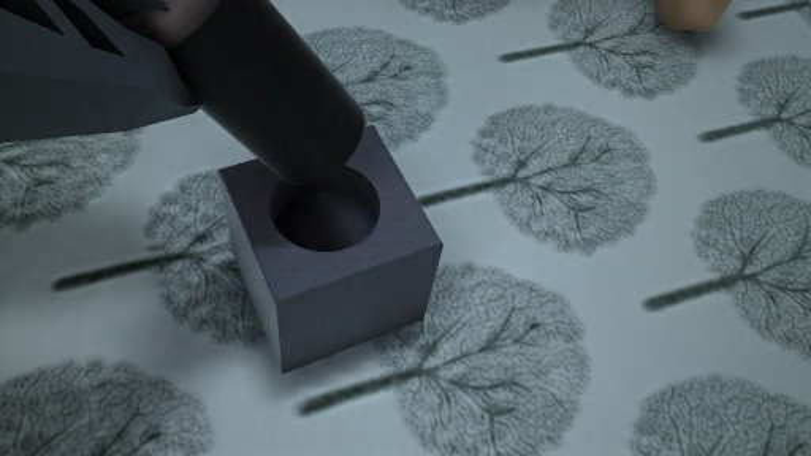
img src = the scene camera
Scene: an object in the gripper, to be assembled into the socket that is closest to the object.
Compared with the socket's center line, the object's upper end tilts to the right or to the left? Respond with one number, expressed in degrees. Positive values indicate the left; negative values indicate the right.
33

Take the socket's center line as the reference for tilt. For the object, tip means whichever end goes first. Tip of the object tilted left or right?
Right

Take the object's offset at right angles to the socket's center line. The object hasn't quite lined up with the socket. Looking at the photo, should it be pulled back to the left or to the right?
It should be pulled back to the right.

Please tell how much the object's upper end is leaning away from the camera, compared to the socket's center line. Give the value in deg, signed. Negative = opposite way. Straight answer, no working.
-2

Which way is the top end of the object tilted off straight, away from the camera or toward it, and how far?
Toward the camera, 2 degrees

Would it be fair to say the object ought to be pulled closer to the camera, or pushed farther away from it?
pulled

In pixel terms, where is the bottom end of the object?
(318, 138)

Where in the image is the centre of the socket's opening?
(325, 205)

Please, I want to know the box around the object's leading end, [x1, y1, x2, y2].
[274, 94, 365, 185]

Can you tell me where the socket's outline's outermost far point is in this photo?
(325, 162)

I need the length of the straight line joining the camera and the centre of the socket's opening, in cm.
14.8 cm

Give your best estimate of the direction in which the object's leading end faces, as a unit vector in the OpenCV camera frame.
[0.46, 0.45, 0.76]

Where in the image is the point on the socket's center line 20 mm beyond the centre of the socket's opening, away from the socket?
(326, 139)

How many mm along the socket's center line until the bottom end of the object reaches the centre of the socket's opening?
13.6 mm

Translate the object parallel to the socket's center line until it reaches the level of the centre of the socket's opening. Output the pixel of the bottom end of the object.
(318, 182)
